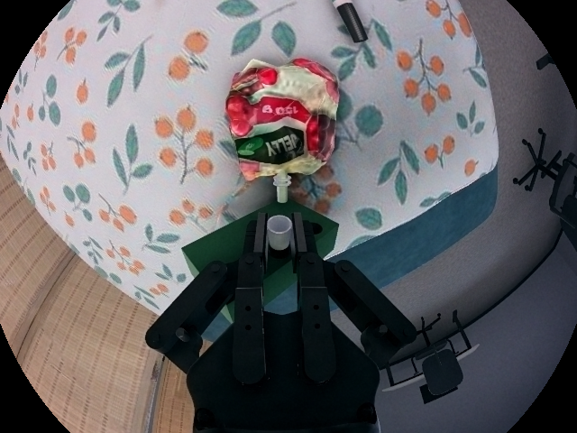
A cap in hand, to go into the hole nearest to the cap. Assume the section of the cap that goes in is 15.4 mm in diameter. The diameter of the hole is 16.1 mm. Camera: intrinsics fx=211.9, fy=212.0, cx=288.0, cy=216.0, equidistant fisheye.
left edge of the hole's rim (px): (268, 250)
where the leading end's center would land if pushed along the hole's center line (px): (279, 252)
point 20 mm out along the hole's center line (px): (279, 229)
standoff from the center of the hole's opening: 9.5 mm
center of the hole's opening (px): (279, 250)
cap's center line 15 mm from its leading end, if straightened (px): (279, 226)
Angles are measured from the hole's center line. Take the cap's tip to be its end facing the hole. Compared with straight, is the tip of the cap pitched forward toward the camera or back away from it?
The tip is pitched back away from the camera.
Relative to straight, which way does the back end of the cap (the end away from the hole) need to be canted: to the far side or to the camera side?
Far side
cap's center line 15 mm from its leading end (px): (279, 229)
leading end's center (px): (279, 243)
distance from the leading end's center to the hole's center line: 2.0 mm
